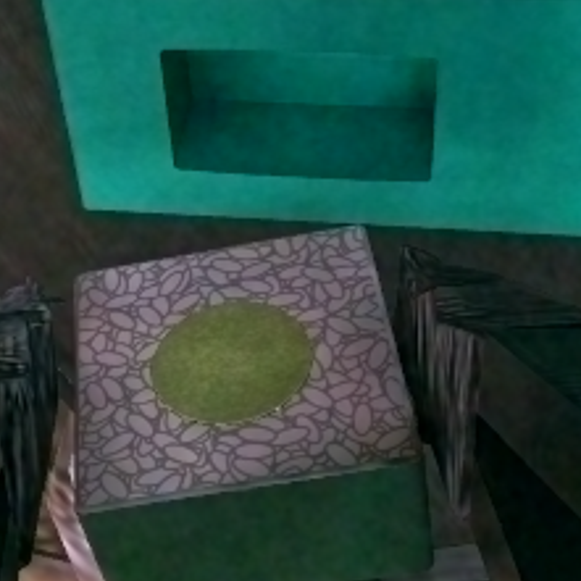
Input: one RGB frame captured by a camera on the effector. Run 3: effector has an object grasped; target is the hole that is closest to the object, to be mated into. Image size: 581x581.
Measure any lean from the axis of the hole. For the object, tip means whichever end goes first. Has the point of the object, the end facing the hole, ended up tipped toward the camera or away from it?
Away from it
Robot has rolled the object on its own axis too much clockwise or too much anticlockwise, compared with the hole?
anticlockwise
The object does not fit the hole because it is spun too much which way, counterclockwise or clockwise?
counterclockwise
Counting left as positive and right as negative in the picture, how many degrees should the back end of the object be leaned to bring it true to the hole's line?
12°
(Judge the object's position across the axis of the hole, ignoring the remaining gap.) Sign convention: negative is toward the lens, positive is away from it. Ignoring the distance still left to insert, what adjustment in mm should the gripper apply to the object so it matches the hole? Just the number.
-3
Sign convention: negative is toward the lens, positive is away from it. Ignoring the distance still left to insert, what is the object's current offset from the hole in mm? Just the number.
3
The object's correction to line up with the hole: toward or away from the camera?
Toward
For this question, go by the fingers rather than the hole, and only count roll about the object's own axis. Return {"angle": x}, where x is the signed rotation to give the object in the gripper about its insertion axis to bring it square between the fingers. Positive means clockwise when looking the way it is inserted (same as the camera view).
{"angle": 8}
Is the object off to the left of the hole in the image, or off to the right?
It's off to the left.
